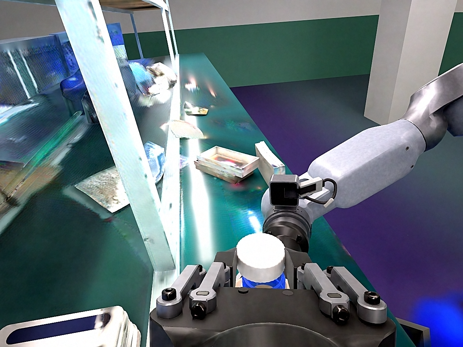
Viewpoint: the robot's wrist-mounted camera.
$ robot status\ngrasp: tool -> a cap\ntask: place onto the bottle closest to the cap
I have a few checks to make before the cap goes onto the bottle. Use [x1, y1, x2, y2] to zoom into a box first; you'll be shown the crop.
[220, 230, 320, 330]
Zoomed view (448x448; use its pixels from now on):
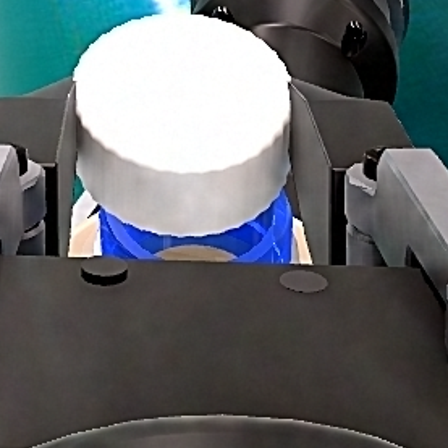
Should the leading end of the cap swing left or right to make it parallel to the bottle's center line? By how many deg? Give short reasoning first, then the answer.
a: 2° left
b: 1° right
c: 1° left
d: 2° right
Leading end at x=180, y=150
10 mm back along its center line: x=181, y=106
If it were straight, that would be at x=179, y=106
The difference has a component of 1.7 px right
At about 6.04 px/mm, that's 1.7 / 6.04 = 0.3 mm
Its upper end leans asin(0.3 / 10) = 2° that way, so its leading end points left
Final answer: d
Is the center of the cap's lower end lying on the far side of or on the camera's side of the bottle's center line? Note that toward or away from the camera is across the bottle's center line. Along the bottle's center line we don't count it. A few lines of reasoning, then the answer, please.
Leading end at x=180, y=150, bottle at x=195, y=200
Gap along the axis ≈ 2.5 mm
Pushed straight on, it lands at x=180, y=161
Its miss has a component of 39.5 px away from the camera
Scale that way ≈ 4.54 px/mm
Offset = 39.5 / 4.54 = 8.7 mm
Final answer: far side
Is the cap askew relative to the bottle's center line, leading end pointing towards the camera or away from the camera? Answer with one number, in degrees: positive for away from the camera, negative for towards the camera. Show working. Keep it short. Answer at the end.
Leading end at x=180, y=150
10 mm back along its center line: x=181, y=106
If it were straight, that would be at x=179, y=106
The difference has a component of 0.5 px towards the camera
At about 4.28 px/mm, that's 0.5 / 4.28 = 0.1 mm
Its upper end leans asin(0.1 / 10) = 1° that way, so its leading end points away from the camera
Final answer: 1
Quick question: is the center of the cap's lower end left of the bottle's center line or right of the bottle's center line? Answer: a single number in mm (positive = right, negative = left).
-2.2
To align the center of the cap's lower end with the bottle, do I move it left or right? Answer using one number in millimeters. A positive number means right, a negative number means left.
2.2
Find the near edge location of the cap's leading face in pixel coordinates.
x=181, y=238
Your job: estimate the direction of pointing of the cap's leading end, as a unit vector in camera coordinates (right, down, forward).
[0.04, 0.87, 0.48]
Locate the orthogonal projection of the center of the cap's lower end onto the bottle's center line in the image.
x=194, y=189
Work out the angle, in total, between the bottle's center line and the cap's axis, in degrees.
2
